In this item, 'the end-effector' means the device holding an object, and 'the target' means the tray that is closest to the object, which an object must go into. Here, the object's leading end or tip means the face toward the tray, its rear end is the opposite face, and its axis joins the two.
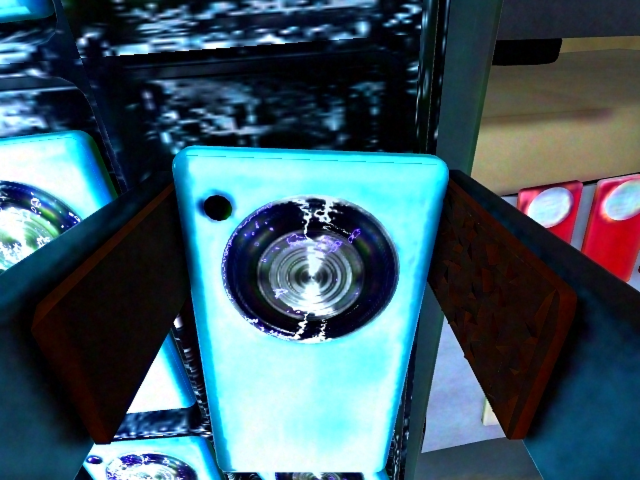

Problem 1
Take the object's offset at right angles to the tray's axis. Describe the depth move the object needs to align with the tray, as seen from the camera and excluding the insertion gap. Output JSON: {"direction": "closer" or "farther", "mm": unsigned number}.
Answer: {"direction": "closer", "mm": 5.5}

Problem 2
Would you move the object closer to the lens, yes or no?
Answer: Yes

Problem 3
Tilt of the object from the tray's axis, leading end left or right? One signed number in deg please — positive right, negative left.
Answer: 1

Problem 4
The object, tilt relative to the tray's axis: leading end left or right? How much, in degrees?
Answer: Right, 1°

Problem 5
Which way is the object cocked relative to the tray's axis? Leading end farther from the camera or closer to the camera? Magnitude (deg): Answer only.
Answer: Farther, 2°

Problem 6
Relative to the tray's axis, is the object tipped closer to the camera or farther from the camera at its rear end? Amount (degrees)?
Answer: Closer, 2°

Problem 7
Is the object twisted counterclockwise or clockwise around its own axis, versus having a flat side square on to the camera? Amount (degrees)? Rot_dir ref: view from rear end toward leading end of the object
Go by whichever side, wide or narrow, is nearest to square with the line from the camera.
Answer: Clockwise, 1°

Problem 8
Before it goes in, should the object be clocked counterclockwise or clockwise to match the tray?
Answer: counterclockwise

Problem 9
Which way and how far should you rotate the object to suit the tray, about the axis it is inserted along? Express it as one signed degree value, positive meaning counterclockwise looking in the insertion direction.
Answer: +6°
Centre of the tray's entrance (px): (285, 292)
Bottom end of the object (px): (306, 340)
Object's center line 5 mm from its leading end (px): (306, 353)
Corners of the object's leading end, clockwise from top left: (176, 143), (445, 153), (382, 455), (220, 455)
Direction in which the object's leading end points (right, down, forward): [-0.02, -0.48, 0.88]
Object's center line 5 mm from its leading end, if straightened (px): (306, 354)
